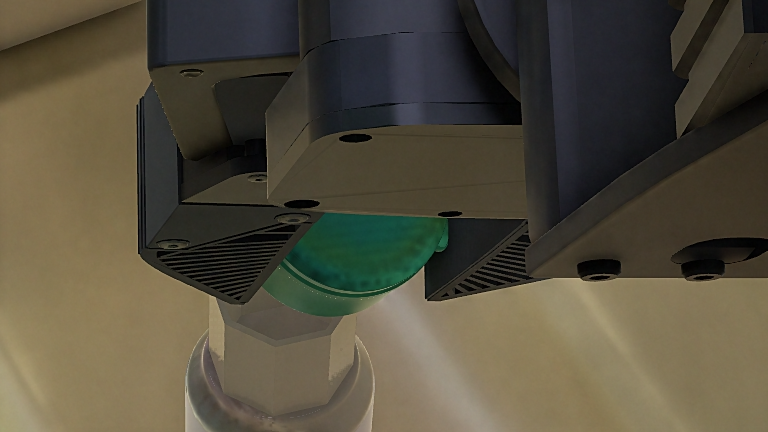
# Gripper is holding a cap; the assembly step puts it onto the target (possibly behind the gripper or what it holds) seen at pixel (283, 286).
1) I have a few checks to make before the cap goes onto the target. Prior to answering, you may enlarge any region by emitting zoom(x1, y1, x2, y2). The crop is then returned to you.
zoom(190, 80, 540, 430)
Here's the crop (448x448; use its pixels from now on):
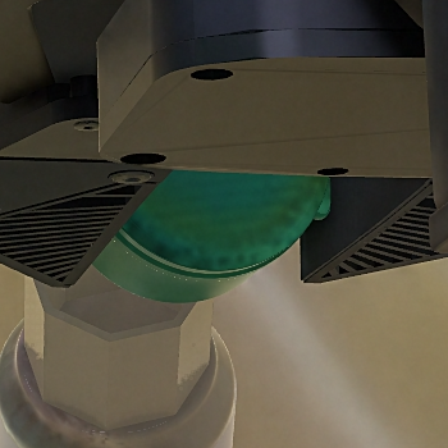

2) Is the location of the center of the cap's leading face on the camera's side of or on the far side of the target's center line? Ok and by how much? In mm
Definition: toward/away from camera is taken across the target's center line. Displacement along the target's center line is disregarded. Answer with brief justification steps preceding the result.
Leading end at (172, 191), target at (119, 264)
Gap along the axis ≈ 15.4 mm
Pushed straight on, it lands at (169, 255)
Its miss has a component of 11.2 px away from the camera
Scale that way ≈ 5.44 px/mm
Offset = 11.2 / 5.44 = 2.1 mm
Final answer: Far side, 2.1 mm

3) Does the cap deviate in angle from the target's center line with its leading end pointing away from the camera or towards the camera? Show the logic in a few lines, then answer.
Leading end at (172, 191)
10 mm back along its center line: (187, 175)
If it were straight, that would be at (175, 148)
The difference has a component of 22.3 px towards the camera
At about 5.52 px/mm, that's 22.3 / 5.52 = 4.0 mm
Its rear end leans asin(4.0 / 10) = 24° that way, so its leading end points away from the camera
Final answer: Away

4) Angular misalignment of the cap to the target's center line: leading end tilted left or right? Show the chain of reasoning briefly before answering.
Leading end at (172, 191)
10 mm back along its center line: (187, 175)
If it were straight, that would be at (175, 148)
The difference has a component of 13.8 px right
At about 7.05 px/mm, that's 13.8 / 7.05 = 2.0 mm
Its rear end leans asin(2.0 / 10) = 12° that way, so its leading end points left
Final answer: Left
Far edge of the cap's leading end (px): (187, 81)
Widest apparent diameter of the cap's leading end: 231 px
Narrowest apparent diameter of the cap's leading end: 217 px
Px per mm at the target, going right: 6.8
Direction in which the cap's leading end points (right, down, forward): [-0.23, 0.23, 0.95]
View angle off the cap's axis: 18°
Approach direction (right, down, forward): [-0.05, 0.62, 0.78]
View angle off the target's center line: 37°
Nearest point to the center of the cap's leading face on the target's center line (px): (122, 200)
